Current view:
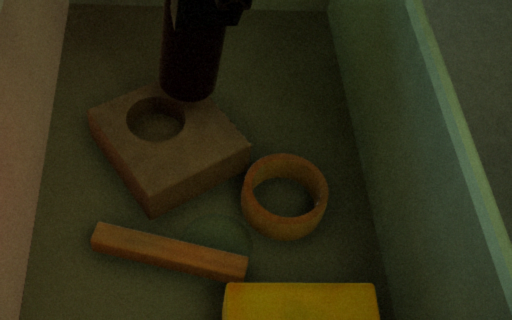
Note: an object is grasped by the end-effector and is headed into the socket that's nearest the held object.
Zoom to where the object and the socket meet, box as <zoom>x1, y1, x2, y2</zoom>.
<zoom>90, 0, 280, 190</zoom>
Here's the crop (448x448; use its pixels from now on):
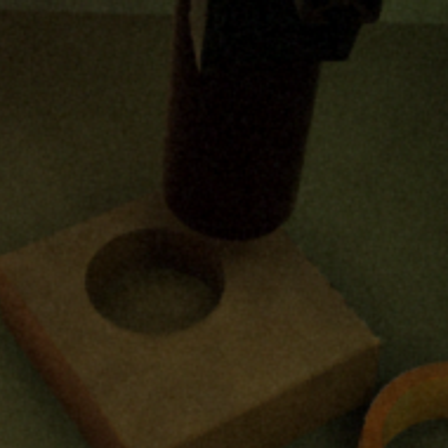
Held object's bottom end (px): (229, 190)
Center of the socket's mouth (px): (155, 279)
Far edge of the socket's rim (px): (156, 227)
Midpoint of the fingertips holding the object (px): (238, 4)
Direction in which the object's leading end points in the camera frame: [-0.18, 0.58, 0.80]
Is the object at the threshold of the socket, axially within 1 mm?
No
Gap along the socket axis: 18.7 mm
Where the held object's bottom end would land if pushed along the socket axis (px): (227, 252)
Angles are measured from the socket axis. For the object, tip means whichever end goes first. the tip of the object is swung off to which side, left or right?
left
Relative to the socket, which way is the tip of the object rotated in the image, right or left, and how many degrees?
Left, 4 degrees
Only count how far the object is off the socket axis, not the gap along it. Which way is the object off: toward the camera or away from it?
Away from the camera, 7.5 mm.
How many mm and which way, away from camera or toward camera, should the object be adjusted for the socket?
7.5 mm toward the camera.
